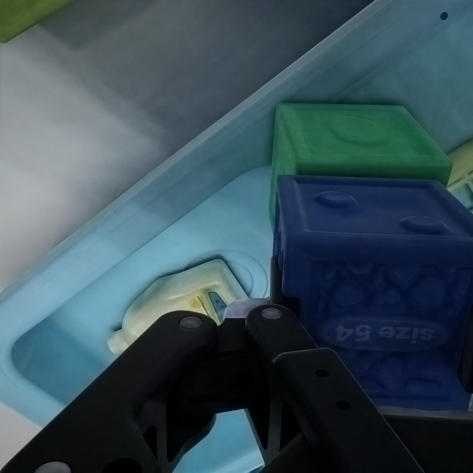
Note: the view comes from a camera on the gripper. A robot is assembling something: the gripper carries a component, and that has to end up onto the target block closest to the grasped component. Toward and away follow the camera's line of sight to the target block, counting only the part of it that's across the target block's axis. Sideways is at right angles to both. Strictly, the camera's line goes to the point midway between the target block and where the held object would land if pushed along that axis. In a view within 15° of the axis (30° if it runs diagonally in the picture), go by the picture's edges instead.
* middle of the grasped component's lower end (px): [349, 249]
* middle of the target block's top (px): [364, 229]
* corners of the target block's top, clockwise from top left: [297, 160], [456, 161], [420, 287], [283, 289]
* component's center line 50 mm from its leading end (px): [377, 328]
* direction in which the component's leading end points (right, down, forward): [0.04, -0.40, 0.92]
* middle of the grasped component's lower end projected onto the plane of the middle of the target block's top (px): [343, 236]
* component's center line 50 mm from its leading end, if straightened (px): [392, 352]

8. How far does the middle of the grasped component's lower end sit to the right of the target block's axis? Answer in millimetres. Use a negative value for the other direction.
-7.6

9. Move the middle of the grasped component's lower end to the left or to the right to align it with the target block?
right

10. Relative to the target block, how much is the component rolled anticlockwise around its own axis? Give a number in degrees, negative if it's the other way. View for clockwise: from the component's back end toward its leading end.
1

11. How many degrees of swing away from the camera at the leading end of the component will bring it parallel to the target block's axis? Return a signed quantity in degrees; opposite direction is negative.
-11

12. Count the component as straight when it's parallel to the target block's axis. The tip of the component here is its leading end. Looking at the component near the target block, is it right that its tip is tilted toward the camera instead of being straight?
No

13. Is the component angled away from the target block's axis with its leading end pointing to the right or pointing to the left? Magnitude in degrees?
right, 1°
